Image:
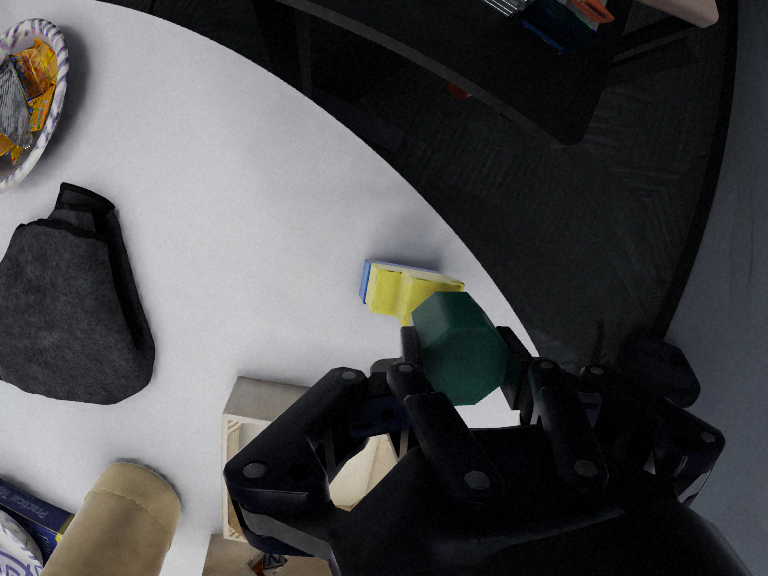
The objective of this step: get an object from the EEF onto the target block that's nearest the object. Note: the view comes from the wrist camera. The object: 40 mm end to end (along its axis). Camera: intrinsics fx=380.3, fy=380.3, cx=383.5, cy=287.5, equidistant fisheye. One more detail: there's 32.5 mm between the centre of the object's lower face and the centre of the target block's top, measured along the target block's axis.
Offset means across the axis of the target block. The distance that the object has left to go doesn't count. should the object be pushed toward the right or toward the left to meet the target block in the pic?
toward the right
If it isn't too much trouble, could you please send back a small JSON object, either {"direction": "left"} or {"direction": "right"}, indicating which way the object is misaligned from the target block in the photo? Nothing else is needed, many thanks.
{"direction": "left"}
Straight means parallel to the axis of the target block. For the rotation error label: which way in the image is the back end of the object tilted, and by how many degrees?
Left, 9°
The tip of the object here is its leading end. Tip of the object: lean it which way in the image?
Left
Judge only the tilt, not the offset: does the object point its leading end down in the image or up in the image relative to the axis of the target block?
up
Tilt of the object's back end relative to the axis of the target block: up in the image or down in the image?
down
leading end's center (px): (447, 326)
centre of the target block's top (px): (432, 307)
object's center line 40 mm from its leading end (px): (463, 368)
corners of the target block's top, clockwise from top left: (413, 276), (462, 286), (450, 335), (401, 328)
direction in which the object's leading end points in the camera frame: [-0.02, -0.33, 0.94]
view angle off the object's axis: 27 degrees
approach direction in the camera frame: [-0.17, -0.20, 0.96]
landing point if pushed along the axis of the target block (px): (428, 309)
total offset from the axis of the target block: 0.003 m
